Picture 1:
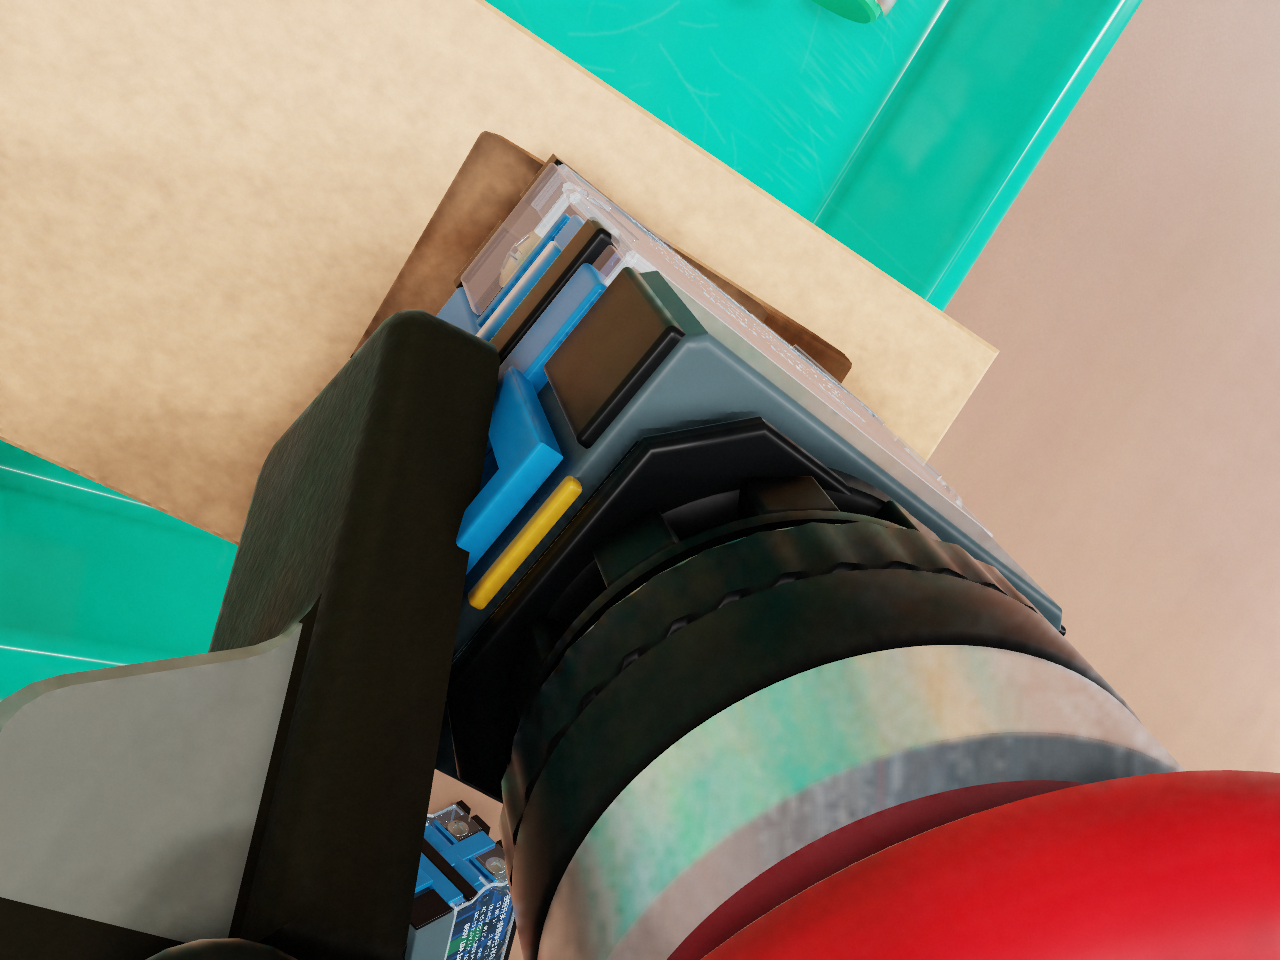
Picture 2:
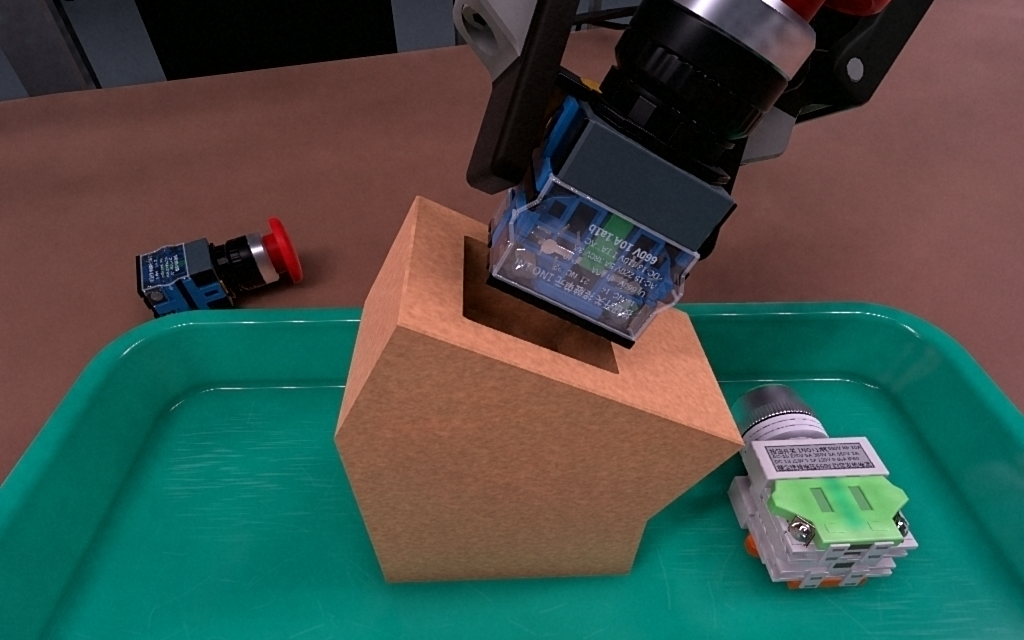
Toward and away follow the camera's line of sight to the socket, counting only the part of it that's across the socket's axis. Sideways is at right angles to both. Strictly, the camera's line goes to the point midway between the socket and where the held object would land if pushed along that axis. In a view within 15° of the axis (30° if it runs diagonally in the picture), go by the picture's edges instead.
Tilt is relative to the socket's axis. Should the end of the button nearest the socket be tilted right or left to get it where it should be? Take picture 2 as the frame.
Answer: left
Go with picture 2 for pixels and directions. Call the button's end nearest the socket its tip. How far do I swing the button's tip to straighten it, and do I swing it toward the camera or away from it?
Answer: 6°, away from the camera
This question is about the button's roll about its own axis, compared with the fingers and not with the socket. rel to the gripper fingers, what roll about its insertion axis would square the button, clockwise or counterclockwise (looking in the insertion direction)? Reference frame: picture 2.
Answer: counterclockwise
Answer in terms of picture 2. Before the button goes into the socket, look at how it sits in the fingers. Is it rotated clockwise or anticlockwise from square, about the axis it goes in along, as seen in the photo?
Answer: It's rotated clockwise from square.
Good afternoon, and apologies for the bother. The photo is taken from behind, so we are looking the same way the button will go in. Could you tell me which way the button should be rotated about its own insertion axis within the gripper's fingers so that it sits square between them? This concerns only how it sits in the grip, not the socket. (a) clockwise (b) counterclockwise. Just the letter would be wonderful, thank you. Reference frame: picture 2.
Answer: b
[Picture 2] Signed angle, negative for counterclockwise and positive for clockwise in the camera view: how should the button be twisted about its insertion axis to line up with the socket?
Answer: -6°
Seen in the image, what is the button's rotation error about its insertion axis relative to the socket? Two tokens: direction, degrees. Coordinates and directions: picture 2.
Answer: clockwise 6
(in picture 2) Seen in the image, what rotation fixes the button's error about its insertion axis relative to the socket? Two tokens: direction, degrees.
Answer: anticlockwise 6
